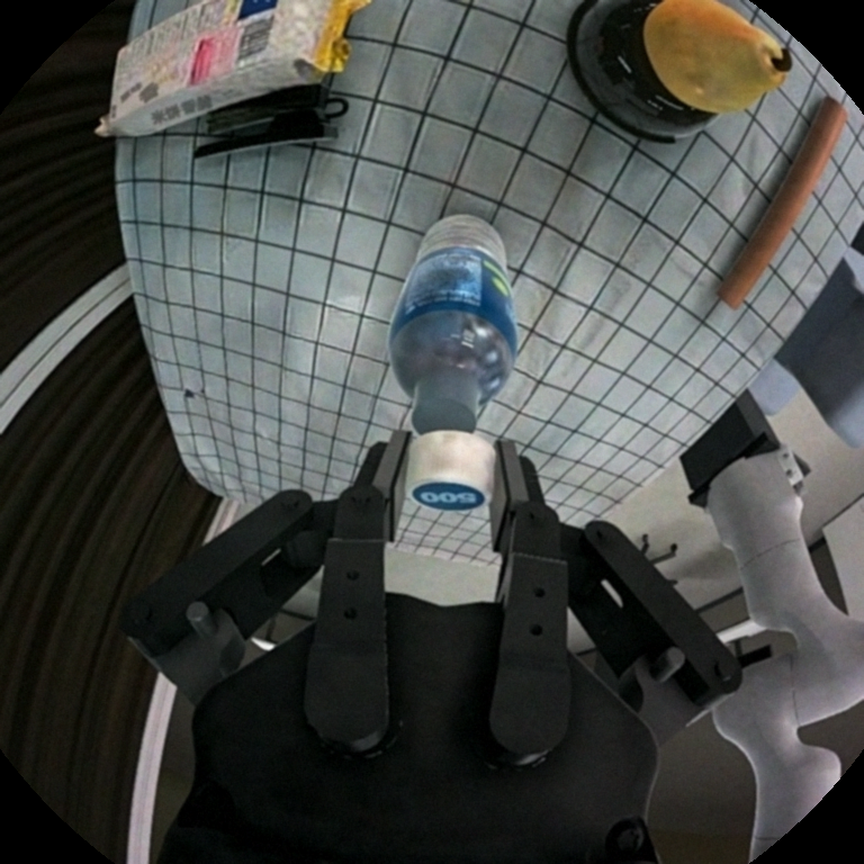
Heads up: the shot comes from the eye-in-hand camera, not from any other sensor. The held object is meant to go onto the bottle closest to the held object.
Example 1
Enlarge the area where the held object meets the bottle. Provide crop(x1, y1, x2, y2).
crop(360, 350, 520, 510)
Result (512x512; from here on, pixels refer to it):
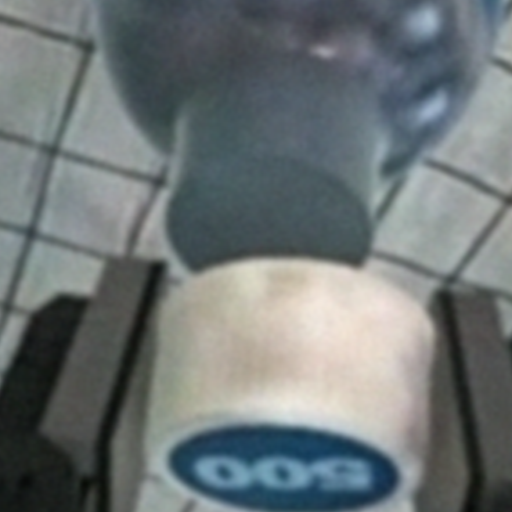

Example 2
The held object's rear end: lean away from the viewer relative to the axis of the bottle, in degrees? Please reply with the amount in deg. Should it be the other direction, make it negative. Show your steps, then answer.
If it were straight, the held object would be seen about 51° from end-on
It's seen about 61° from end-on
Its rear end leans 61 - 51 = 10° away from the viewer, so its leading end points toward the viewer
So: 10

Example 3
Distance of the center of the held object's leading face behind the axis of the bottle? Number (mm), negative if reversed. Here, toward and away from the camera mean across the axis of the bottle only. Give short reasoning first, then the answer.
Leading end at [295, 334], bottle at [268, 232]
Gap along the axis ≈ 13.3 mm
Pushed straight on, it lands at [303, 248]
Its miss has a component of 12.7 px away from the viewer
Scale that way ≈ 5.78 px/mm
Offset = 12.7 / 5.78 = 2.2 mm
So: 2.2

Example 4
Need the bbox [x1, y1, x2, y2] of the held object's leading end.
[158, 257, 434, 396]

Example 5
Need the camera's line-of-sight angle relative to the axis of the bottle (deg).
46°

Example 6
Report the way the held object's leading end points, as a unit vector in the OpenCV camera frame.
[0.10, -0.84, 0.54]

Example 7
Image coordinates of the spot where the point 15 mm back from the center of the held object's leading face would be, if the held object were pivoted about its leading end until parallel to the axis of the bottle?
[285, 444]
